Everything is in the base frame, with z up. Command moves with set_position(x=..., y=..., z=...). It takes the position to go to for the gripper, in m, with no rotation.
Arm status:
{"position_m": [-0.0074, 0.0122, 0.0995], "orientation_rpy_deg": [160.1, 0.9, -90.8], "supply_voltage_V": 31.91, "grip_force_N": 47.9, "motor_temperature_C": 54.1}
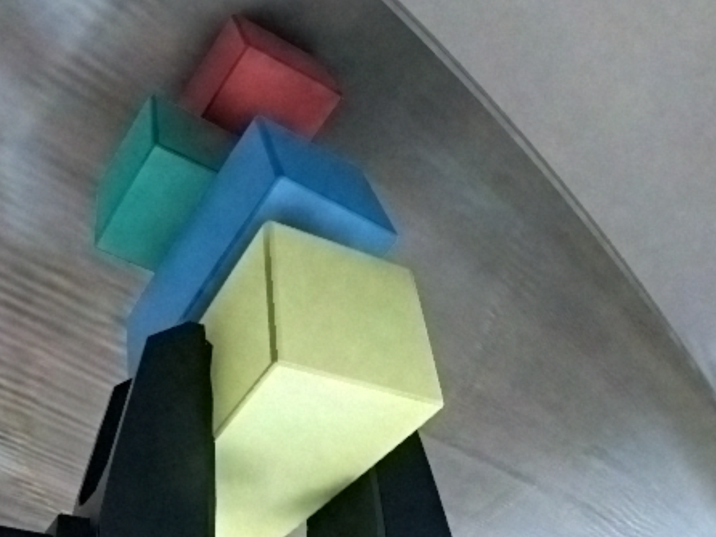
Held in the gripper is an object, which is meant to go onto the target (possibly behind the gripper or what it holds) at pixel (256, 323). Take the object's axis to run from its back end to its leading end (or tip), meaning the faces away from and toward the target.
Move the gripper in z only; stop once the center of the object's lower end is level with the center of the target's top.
set_position(x=-0.0074, y=0.0122, z=0.0918)

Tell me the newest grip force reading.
47.9 N
